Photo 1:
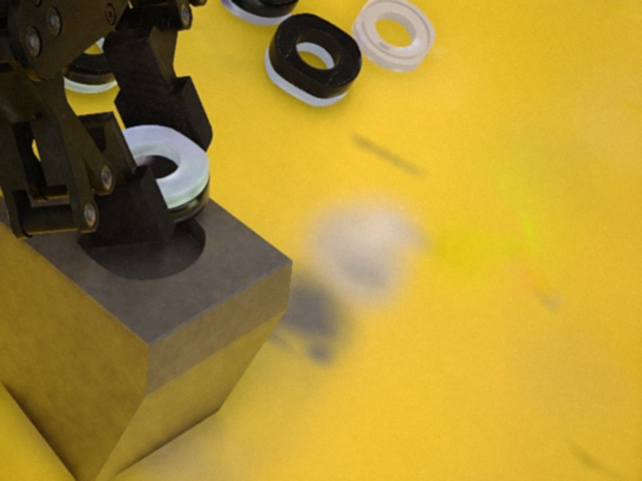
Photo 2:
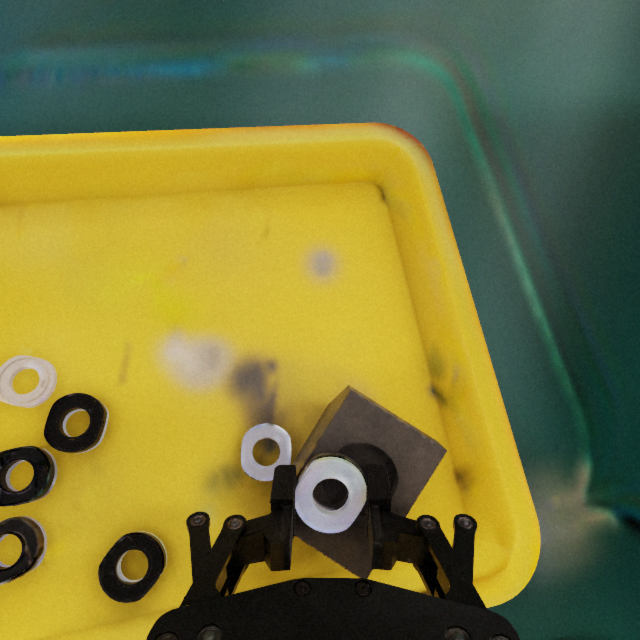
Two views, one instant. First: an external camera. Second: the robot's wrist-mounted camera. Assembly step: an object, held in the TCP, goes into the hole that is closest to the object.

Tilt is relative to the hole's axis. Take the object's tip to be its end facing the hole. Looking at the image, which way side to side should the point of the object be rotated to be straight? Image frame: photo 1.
Left
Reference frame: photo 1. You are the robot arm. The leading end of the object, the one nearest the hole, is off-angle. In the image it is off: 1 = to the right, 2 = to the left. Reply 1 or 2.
1
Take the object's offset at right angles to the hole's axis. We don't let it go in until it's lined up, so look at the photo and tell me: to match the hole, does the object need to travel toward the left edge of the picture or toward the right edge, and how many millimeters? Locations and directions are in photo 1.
Toward the left edge, 2 mm
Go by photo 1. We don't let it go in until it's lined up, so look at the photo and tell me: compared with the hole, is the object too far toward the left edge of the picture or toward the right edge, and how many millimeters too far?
Toward the right edge, 2 mm
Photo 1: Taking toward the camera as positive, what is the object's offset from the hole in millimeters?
-11 mm
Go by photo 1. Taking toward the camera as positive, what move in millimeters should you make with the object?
11 mm
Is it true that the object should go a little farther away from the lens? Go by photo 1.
No
